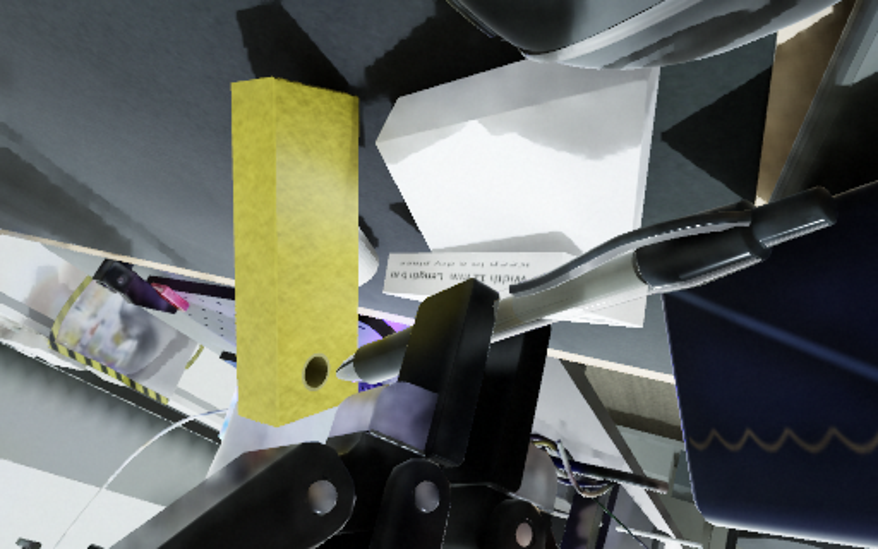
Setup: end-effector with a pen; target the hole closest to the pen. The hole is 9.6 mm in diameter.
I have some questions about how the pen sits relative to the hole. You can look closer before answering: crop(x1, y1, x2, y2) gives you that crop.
crop(220, 270, 410, 460)
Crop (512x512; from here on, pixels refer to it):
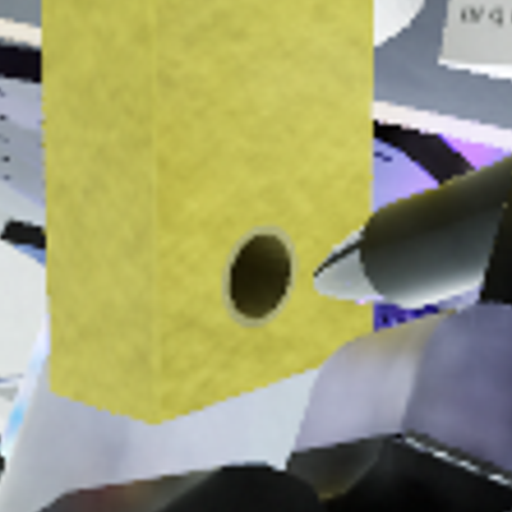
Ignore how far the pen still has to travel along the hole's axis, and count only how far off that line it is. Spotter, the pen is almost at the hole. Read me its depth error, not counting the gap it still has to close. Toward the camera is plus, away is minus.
-3.7 mm
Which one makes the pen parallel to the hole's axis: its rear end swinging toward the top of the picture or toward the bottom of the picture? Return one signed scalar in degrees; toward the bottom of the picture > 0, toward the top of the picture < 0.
14.5
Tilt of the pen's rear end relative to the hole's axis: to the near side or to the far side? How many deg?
23.5° to the near side
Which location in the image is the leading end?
(327, 279)
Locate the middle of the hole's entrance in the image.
(260, 276)
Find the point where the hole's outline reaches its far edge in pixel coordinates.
(289, 282)
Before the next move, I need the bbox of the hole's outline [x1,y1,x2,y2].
[228, 233, 291, 318]
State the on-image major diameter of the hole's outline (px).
88
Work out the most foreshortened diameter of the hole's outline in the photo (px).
60
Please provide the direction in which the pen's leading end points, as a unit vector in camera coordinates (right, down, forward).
[-0.58, 0.28, 0.77]
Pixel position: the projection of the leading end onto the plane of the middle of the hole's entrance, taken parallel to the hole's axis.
(285, 269)
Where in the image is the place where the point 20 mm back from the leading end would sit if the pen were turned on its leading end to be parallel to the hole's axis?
(465, 310)
